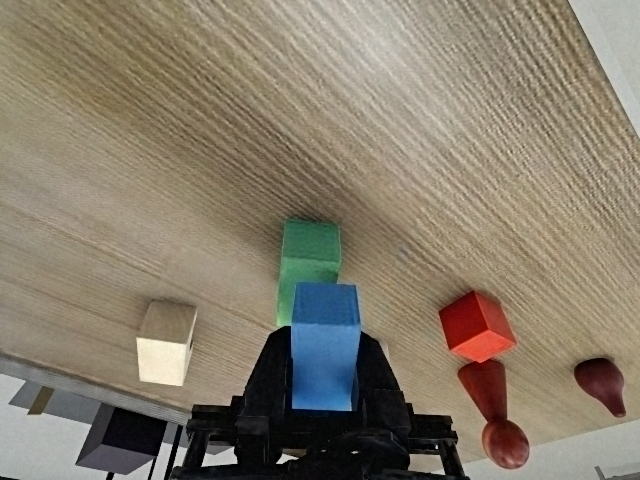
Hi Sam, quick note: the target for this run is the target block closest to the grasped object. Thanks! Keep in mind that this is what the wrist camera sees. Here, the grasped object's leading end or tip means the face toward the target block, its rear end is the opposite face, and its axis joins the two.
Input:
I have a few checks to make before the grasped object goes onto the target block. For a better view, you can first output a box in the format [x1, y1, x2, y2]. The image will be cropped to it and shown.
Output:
[230, 220, 460, 450]
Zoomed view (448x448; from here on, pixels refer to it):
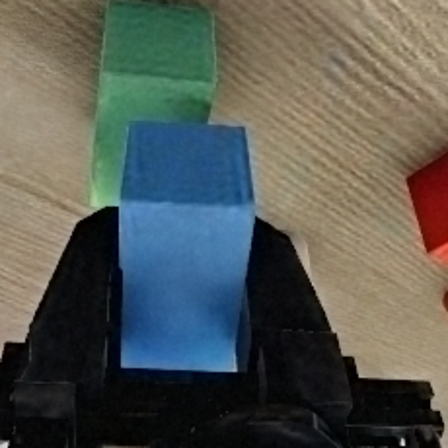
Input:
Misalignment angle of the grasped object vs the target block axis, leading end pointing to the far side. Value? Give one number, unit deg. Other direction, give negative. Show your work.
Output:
Leading end at [180, 214]
20 mm back along its center line: [179, 273]
If it were straight, that would be at [180, 287]
The difference has a component of 10.7 px to the near side
At about 2.09 px/mm, that's 10.7 / 2.09 = 5.1 mm
Its rear end leans asin(5.1 / 20) = 15° that way, so its leading end points to the far side
=> 15
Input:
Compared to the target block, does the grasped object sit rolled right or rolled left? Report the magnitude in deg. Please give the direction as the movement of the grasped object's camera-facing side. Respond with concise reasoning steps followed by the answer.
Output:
Across its leading end, its midline runs from [125, 211] to [234, 217]
Matched to the target block, that would run from [125, 207] to [233, 220]
So it's rolled about 5° left
=> 5° left
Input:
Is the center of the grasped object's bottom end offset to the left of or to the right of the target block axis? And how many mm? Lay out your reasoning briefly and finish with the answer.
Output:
Leading end at [180, 214], target block at [146, 152]
Gap along the axis ≈ 16.4 mm
Pushed straight on, it lands at [179, 162]
Its miss has a component of 33.4 px right
Scale that way ≈ 3.67 px/mm
Offset = 33.4 / 3.67 = 9.1 mm
=> 9.1 mm right
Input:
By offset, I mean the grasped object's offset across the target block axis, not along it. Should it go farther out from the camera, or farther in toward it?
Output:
Farther in toward the camera, 4.1 mm.
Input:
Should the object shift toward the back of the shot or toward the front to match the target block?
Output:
Toward the front
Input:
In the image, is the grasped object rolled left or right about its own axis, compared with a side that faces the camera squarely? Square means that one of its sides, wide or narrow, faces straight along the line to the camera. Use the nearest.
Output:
right
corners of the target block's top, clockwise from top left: [99, 74], [219, 86], [183, 216], [85, 208]
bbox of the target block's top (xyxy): [85, 74, 219, 216]
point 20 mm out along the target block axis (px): [144, 217]
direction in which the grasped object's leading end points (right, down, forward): [0.01, -0.48, 0.88]
